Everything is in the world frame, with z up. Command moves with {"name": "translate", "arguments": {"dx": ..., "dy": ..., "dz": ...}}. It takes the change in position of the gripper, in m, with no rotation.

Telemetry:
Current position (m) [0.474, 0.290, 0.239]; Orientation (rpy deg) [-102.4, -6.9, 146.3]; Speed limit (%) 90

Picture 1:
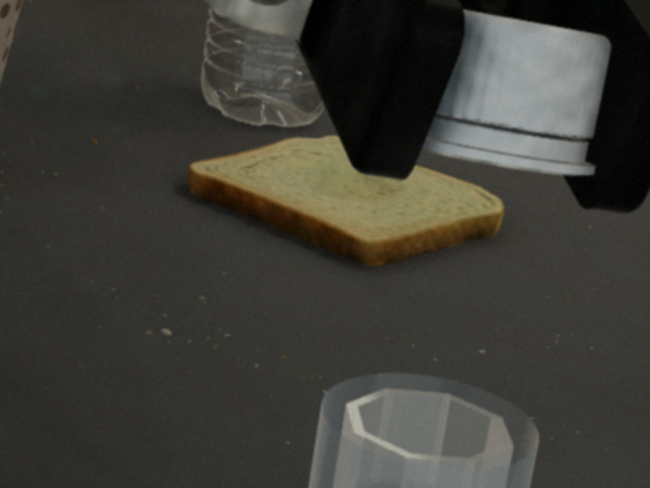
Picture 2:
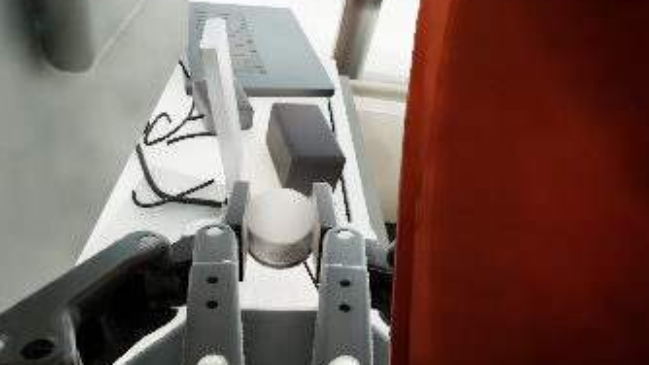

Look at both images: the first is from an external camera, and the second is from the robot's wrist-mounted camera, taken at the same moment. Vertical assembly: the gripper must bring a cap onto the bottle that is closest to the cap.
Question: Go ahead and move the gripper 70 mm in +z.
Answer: {"name": "translate", "arguments": {"dx": 0.000, "dy": 0.000, "dz": 0.070}}

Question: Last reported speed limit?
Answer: 90%

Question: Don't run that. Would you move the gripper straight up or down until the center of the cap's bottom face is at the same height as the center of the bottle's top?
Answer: {"name": "translate", "arguments": {"dx": 0.000, "dy": 0.000, "dz": -0.035}}
